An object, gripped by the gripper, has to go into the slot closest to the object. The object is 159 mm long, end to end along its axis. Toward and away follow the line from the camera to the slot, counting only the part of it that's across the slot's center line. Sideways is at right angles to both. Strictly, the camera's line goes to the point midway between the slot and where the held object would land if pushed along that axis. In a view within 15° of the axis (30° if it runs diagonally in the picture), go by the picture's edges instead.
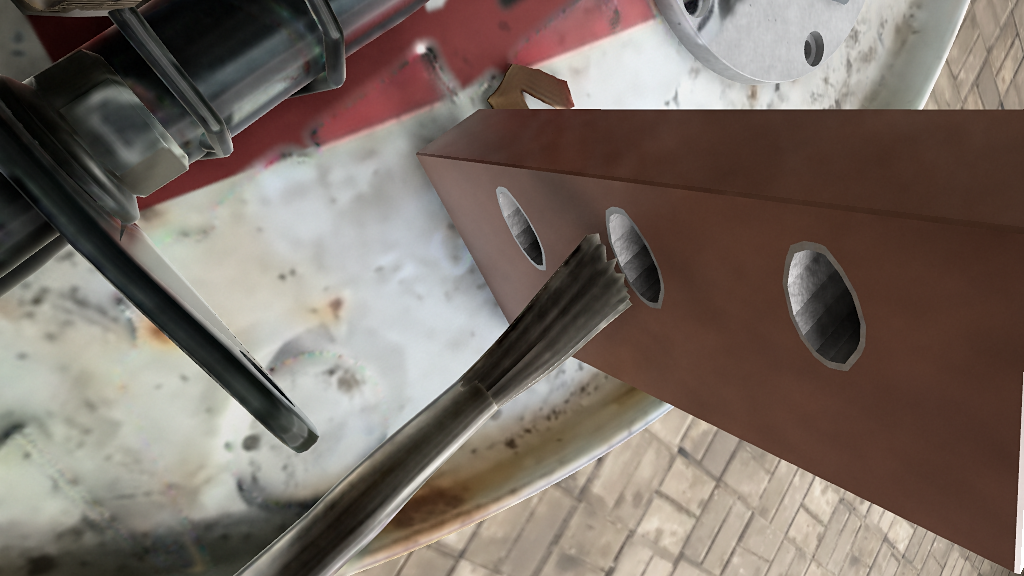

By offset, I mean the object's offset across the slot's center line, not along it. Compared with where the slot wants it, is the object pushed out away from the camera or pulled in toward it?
Pushed out
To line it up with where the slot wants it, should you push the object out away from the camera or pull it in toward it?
Pull in
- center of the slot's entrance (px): x=635, y=260
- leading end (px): x=613, y=267
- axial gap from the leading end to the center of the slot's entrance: 1.9 mm
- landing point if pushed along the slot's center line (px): x=620, y=260
